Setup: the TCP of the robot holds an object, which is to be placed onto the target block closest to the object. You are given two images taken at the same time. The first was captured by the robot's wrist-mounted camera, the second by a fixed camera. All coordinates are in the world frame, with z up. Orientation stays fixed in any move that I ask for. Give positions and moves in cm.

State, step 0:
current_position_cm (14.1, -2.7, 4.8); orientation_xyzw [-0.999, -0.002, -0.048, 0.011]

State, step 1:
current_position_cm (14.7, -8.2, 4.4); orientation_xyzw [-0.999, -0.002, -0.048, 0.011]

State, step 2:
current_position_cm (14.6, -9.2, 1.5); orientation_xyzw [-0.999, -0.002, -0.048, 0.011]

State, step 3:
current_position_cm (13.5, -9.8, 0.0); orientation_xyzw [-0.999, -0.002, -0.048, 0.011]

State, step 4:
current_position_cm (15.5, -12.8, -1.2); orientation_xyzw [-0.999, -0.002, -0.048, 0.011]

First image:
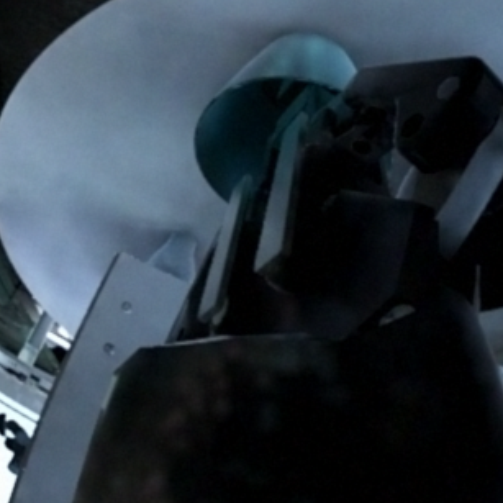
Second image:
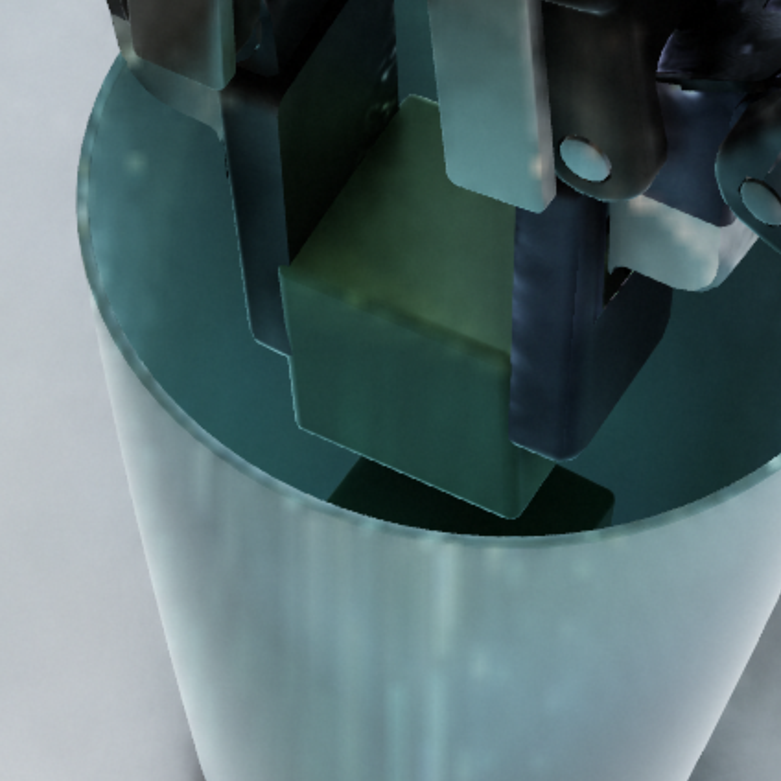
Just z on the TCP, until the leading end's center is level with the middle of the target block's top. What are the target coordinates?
(15.5, -12.8, -2.9)

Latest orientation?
[-0.999, -0.002, -0.048, 0.011]

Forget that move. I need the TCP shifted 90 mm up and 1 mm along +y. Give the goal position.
(15.5, -12.7, 7.8)

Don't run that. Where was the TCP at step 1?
(14.7, -8.2, 4.4)
